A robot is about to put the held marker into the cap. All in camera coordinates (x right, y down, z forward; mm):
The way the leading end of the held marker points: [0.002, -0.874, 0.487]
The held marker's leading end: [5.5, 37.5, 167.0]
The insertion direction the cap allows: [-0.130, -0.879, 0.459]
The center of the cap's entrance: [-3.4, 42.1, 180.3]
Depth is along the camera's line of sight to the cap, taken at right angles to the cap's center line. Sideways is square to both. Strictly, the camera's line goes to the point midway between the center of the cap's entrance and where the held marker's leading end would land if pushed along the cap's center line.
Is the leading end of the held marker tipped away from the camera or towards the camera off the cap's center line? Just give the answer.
away
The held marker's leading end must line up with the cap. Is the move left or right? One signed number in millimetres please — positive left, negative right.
9
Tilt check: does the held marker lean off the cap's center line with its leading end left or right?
right
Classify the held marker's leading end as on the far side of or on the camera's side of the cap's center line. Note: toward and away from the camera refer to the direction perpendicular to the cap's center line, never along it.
camera's side
